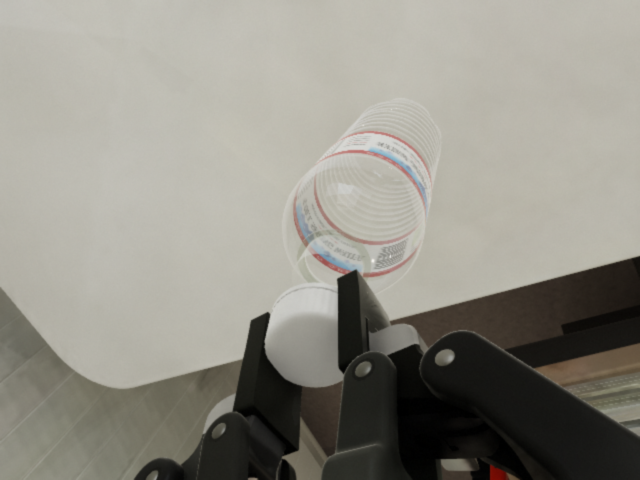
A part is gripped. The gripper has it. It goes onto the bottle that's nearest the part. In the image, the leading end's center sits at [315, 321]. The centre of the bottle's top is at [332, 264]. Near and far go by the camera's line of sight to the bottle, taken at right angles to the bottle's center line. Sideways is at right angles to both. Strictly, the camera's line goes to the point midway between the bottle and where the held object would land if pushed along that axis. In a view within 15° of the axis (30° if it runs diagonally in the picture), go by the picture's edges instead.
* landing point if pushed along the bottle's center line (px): [345, 259]
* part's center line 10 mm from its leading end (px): [313, 341]
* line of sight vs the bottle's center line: 34°
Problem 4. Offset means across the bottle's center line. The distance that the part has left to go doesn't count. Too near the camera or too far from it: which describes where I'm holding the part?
Too near the camera.
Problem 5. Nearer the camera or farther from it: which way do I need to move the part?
Farther from it.
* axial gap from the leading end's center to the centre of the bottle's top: 39.6 mm
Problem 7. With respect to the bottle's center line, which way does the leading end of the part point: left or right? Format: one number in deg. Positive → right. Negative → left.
-11
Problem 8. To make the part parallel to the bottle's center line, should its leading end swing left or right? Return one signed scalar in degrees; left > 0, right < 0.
-11
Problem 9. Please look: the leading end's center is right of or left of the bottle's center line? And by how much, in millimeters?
3.5 mm right
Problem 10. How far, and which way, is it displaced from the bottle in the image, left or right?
3.5 mm right
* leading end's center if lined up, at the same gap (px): [300, 326]
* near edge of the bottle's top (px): [347, 234]
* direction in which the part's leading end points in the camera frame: [0.06, -0.44, 0.90]
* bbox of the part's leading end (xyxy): [270, 282, 361, 356]
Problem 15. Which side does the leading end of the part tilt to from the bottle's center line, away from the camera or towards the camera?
away
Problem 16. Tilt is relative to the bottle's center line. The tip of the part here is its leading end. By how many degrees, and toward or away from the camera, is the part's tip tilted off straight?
7 degrees, away from the camera.
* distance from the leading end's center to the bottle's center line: 5.9 mm
